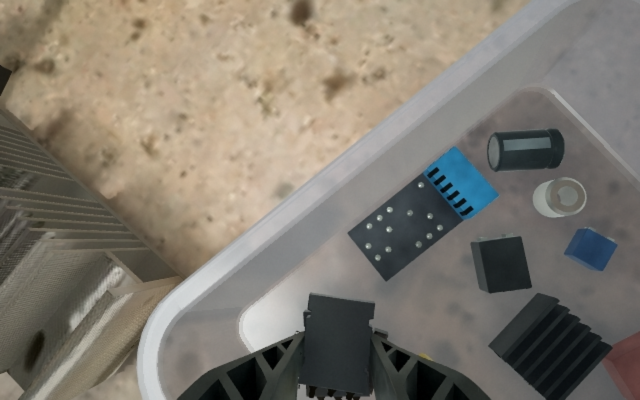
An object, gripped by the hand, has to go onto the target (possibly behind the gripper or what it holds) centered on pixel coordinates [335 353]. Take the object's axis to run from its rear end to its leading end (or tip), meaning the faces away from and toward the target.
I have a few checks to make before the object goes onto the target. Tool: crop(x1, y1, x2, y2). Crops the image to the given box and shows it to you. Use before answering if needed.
crop(240, 170, 470, 400)
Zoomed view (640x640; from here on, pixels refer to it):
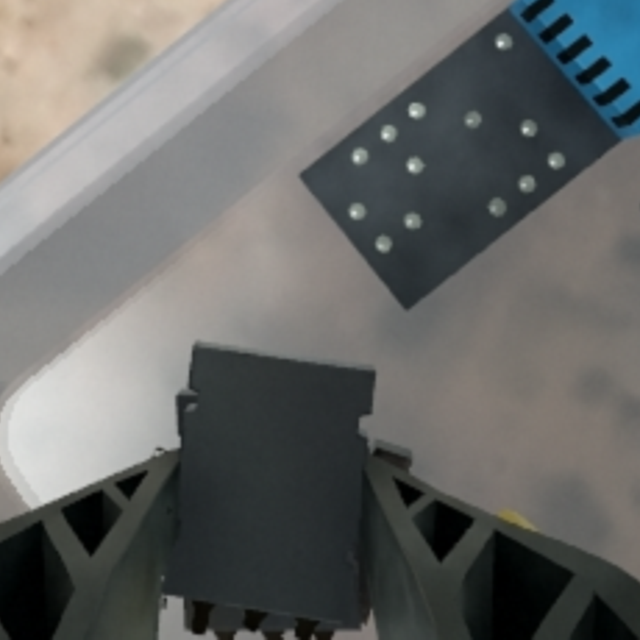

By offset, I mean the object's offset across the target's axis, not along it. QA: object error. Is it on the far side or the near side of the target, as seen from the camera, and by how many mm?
Near side, 5.1 mm

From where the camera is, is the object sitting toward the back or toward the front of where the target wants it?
front

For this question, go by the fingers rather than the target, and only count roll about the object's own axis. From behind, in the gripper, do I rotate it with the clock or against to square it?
against

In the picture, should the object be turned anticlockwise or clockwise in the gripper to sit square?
anticlockwise

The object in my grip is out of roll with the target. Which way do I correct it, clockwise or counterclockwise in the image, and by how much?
Counterclockwise, by 9.7°.

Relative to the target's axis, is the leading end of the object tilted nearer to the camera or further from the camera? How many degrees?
Further, 1.2°
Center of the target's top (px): (266, 511)
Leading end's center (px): (270, 471)
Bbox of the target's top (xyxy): [174, 390, 362, 632]
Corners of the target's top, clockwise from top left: (174, 394), (349, 390), (362, 632), (183, 632)
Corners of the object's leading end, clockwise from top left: (197, 340), (373, 365), (347, 608), (166, 578)
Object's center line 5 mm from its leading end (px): (268, 483)
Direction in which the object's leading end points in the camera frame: [0.08, 0.12, 0.99]
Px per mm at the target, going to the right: 9.1
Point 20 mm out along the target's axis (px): (251, 575)
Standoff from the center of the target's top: 3.2 mm
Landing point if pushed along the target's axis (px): (272, 464)
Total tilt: 1.9°
